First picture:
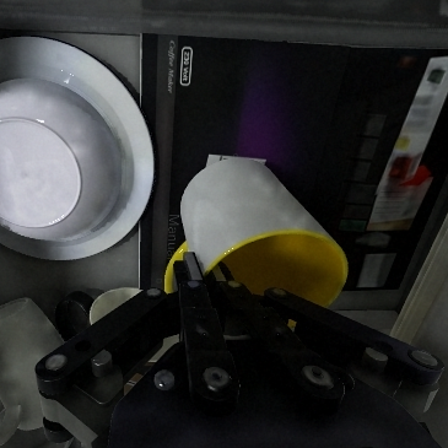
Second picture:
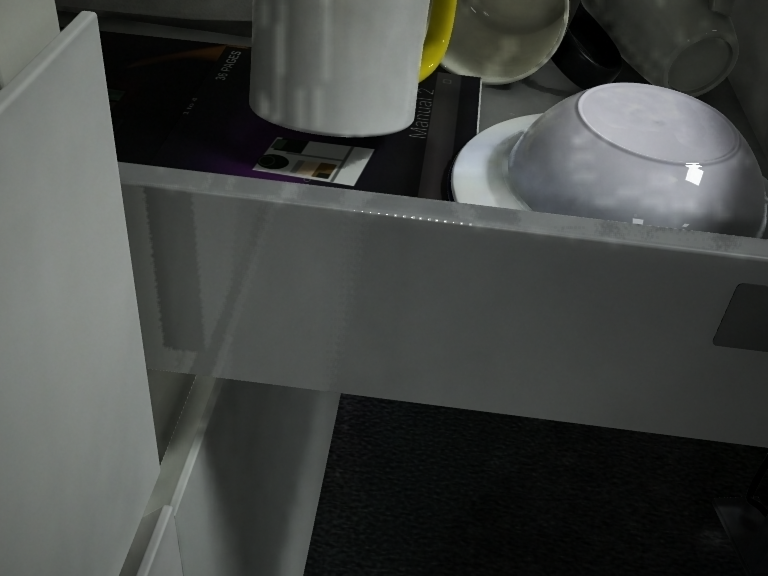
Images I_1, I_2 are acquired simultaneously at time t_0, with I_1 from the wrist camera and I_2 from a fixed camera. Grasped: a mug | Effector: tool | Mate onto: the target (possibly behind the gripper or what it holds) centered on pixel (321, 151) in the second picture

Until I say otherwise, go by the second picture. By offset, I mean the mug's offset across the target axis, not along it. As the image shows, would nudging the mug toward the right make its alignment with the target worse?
Yes
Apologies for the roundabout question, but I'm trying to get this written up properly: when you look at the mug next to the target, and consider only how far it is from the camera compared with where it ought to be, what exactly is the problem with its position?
It's too far from the camera
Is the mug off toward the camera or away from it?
away
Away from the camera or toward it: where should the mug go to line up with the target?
Toward it
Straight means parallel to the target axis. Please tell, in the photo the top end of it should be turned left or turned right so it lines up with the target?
left
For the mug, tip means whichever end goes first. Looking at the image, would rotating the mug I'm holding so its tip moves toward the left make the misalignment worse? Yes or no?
Yes
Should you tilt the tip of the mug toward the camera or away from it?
away
